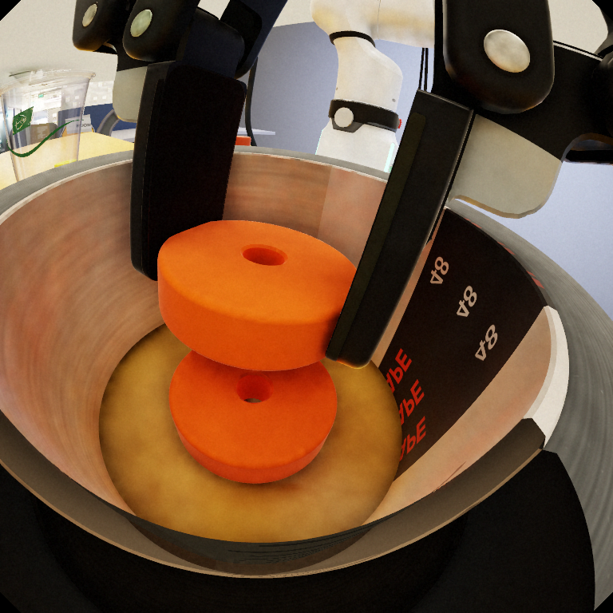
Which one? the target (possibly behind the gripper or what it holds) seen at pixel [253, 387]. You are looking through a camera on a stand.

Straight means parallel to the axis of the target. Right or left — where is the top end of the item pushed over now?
It is pushed over to the right.
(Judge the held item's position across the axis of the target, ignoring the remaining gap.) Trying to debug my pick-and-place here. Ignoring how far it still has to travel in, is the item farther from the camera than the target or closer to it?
Farther
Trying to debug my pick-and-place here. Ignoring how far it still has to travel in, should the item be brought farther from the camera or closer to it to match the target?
Closer
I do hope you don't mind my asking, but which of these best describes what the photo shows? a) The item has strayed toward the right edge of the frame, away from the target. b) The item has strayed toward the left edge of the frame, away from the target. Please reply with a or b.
b
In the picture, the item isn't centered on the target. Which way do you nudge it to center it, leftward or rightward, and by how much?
Rightward, 0.8 mm
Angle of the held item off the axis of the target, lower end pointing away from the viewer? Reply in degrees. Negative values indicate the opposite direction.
-2.5
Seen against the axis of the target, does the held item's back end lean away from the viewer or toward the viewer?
away
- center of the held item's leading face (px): [255, 301]
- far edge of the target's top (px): [256, 329]
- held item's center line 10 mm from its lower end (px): [264, 254]
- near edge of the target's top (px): [251, 468]
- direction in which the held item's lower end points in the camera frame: [-0.24, 0.81, 0.53]
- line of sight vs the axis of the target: 37.0°
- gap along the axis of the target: 0.0164 m
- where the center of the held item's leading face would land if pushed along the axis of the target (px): [251, 360]
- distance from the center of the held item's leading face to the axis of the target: 0.0075 m
